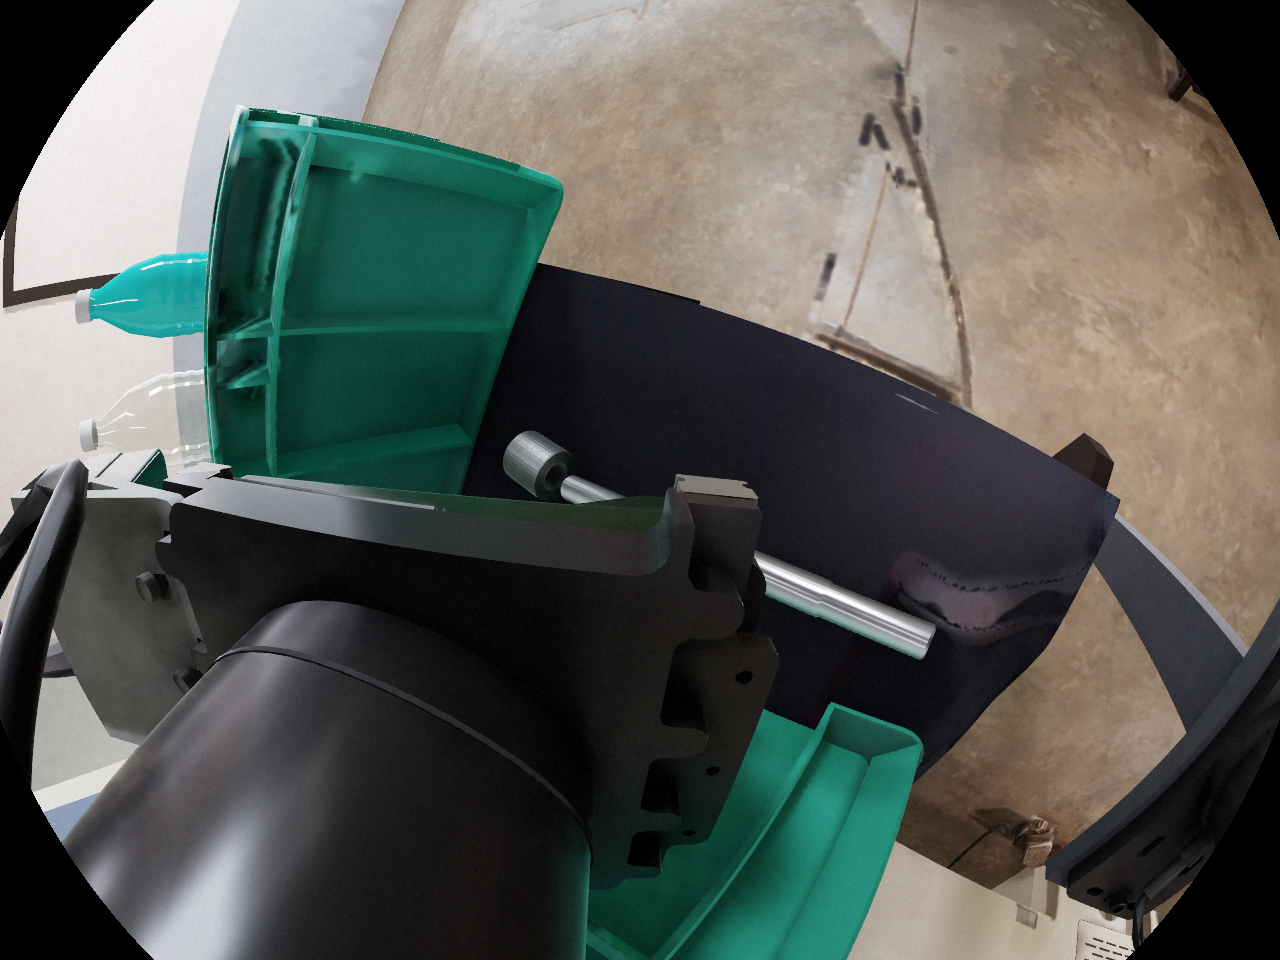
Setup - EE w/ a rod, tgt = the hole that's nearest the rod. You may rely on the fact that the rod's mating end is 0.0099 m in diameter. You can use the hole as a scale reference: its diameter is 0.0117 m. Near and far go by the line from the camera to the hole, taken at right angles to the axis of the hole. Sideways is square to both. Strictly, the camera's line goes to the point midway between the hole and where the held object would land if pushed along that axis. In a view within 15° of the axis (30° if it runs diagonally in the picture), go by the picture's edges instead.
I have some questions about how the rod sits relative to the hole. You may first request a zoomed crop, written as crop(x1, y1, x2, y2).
crop(500, 440, 600, 540)
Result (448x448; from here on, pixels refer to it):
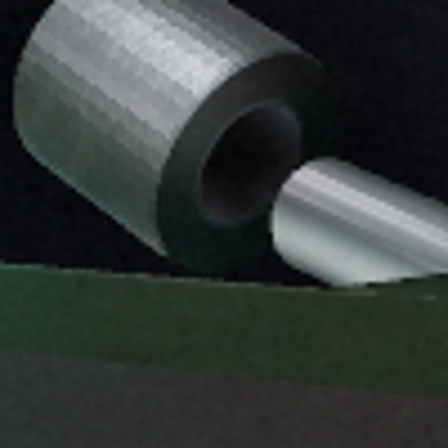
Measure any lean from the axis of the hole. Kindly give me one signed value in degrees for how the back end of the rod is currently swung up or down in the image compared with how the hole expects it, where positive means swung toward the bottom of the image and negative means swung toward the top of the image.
-7°
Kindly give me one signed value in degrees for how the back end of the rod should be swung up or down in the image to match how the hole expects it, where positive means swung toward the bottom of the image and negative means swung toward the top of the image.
+7°
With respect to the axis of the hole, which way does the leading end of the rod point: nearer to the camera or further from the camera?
further
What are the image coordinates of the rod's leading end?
(310, 210)
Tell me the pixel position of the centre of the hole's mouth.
(250, 165)
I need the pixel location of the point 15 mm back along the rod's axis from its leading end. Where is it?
(425, 262)
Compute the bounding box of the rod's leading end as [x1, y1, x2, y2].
[265, 154, 355, 265]
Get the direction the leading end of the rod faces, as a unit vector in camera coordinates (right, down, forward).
[-0.72, -0.27, 0.63]
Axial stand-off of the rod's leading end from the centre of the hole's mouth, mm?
7 mm
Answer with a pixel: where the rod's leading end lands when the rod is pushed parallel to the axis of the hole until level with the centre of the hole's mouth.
(258, 174)
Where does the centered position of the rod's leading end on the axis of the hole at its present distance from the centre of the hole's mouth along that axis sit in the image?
(302, 201)
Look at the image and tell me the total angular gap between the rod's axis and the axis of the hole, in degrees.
14°
